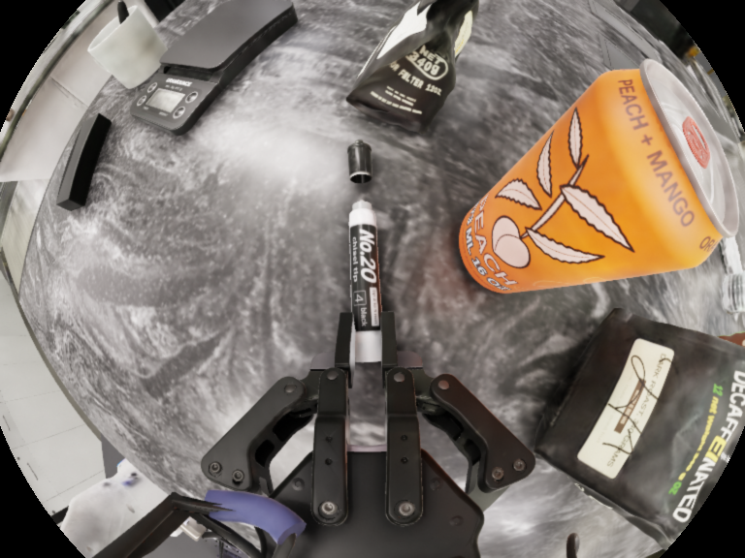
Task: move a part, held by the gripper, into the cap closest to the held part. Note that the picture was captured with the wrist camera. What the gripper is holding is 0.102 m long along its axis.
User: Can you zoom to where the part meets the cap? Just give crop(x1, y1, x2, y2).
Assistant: crop(300, 150, 410, 260)
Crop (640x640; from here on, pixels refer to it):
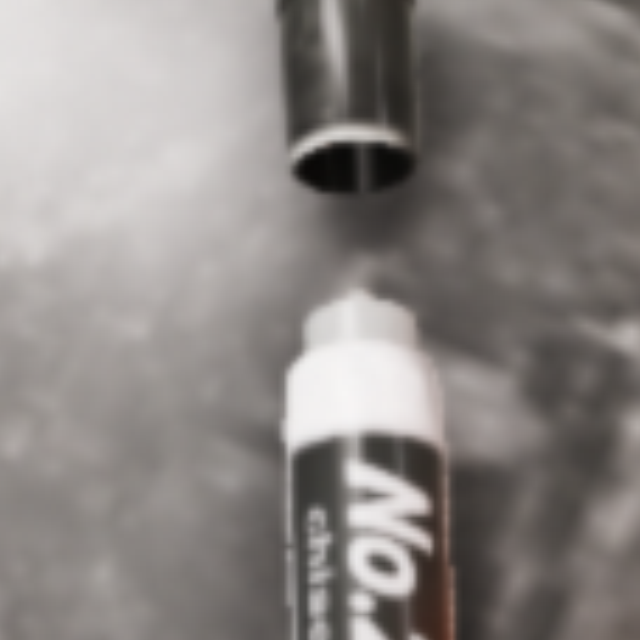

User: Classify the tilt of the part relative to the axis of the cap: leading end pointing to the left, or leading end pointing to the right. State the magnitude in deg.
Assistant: 1° right

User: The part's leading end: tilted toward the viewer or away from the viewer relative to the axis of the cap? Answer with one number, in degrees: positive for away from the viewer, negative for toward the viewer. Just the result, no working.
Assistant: 7

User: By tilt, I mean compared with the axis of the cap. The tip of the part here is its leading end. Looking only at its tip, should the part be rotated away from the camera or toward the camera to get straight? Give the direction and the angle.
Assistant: Toward the camera, 7°

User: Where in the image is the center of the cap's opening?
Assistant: (354, 168)

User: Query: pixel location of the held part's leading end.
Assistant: (359, 292)

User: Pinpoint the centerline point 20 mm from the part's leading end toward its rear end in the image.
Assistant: (365, 452)

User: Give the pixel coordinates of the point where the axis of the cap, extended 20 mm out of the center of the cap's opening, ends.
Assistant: (363, 325)

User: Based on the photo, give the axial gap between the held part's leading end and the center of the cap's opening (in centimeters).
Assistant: 1.59

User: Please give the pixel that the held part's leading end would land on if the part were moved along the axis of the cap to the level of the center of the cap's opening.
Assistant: (352, 168)

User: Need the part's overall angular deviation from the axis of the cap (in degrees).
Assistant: 7
